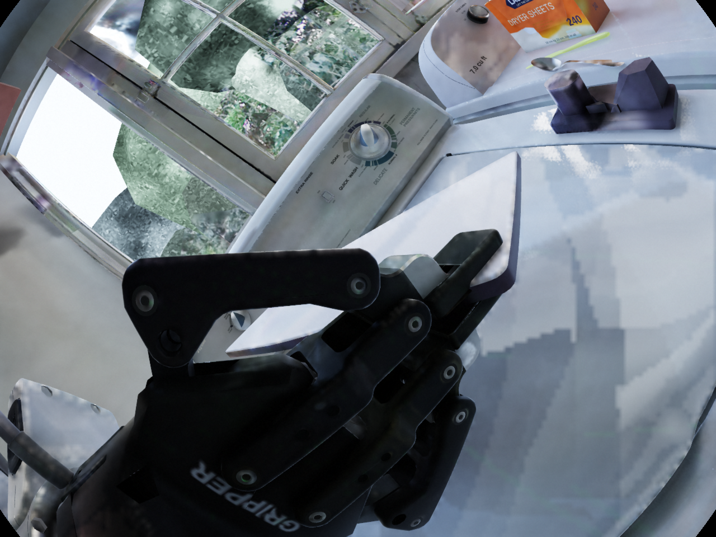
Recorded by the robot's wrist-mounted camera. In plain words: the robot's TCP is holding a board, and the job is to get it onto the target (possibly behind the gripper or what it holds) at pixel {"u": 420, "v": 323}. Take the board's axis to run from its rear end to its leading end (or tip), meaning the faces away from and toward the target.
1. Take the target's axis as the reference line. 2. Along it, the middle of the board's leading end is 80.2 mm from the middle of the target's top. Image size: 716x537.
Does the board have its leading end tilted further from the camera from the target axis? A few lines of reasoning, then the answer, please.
If it were straight, the board would be seen about 69° from end-on
It's seen about 78° from end-on
Its rear end leans 78 - 69 = 9° further from the camera, so its leading end points nearer to the camera
So: No
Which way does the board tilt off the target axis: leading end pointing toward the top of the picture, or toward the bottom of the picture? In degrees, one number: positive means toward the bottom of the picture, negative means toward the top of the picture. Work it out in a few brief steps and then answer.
Leading end at [349, 275]
10 mm back along its center line: [341, 265]
If it were straight, that would be at [339, 268]
The difference has a component of 3.7 px toward the top of the picture
At about 1.33 px/mm, that's 3.7 / 1.33 = 2.8 mm
Its rear end leans asin(2.8 / 10) = 16° that way, so its leading end points toward the bottom of the picture
So: 16
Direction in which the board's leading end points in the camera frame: [0.60, 0.77, 0.21]
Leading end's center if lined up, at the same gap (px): [350, 274]
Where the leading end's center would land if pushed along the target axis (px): [419, 324]
